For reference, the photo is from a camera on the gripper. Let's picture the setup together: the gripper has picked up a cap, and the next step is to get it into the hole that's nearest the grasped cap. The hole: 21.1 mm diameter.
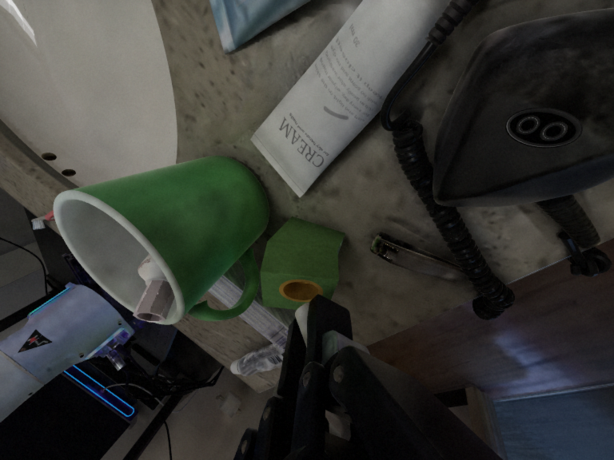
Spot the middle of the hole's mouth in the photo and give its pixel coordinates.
(300,291)

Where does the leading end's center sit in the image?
(309,309)

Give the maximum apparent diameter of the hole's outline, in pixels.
36 px

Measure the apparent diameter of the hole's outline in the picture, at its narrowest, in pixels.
18 px

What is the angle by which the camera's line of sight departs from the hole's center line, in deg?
61 degrees

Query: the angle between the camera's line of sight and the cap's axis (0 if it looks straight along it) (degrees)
63 degrees

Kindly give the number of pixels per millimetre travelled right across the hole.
1.7

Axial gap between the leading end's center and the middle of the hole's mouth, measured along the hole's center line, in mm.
9.7 mm

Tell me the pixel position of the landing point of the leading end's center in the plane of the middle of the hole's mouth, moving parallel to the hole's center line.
(310,293)

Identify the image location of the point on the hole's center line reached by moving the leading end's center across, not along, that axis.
(299,307)

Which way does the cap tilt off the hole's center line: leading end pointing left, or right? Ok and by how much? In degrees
Left, 20 degrees

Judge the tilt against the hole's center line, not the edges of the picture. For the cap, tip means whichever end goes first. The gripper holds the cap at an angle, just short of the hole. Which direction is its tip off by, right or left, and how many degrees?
Left, 20 degrees

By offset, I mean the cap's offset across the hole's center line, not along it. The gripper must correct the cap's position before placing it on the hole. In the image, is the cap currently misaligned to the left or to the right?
To the right

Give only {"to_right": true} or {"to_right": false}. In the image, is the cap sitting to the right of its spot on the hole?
{"to_right": true}

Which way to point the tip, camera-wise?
Toward the camera.

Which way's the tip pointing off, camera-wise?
Away from the camera.
